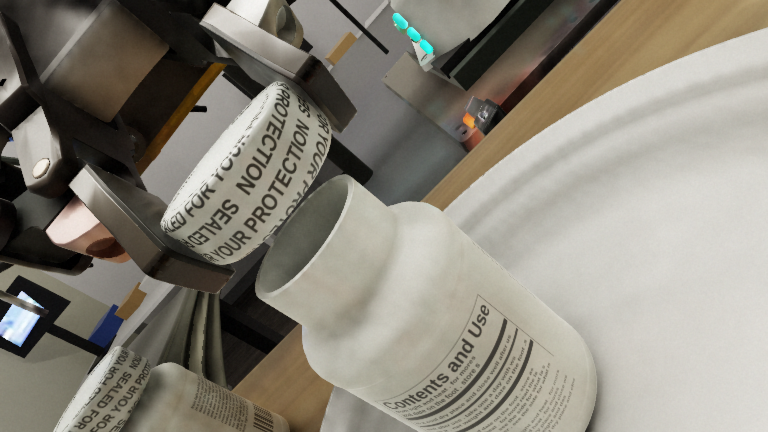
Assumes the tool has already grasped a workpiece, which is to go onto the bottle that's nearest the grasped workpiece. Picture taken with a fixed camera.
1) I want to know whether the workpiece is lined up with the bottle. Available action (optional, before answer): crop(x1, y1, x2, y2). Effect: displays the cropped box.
crop(140, 20, 440, 320)
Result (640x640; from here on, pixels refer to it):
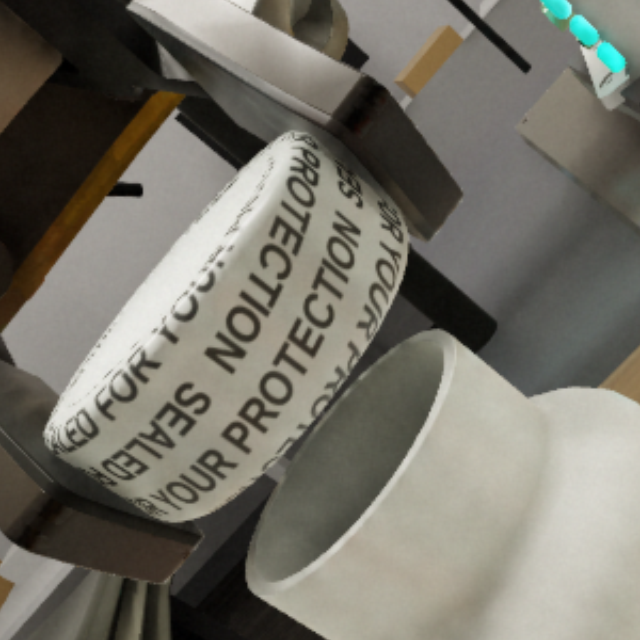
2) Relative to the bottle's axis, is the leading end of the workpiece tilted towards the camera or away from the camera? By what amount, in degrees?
2° away
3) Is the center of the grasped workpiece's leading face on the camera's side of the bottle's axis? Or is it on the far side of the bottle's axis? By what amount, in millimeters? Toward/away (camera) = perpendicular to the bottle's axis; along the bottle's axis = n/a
8.0 mm to the far side
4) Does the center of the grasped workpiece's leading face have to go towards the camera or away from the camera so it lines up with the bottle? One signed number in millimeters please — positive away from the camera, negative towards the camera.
-8.0
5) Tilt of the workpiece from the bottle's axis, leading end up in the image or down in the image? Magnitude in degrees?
0°
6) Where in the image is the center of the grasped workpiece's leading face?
(291, 370)
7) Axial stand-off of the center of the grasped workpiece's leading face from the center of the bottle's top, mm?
7.7 mm
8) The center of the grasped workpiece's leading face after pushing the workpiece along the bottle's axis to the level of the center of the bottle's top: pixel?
(348, 413)
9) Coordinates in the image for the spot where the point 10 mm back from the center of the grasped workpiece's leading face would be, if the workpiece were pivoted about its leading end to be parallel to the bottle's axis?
(211, 311)
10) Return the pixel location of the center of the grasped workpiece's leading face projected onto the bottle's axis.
(283, 410)
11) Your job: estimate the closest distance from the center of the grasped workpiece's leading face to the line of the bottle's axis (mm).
8.8
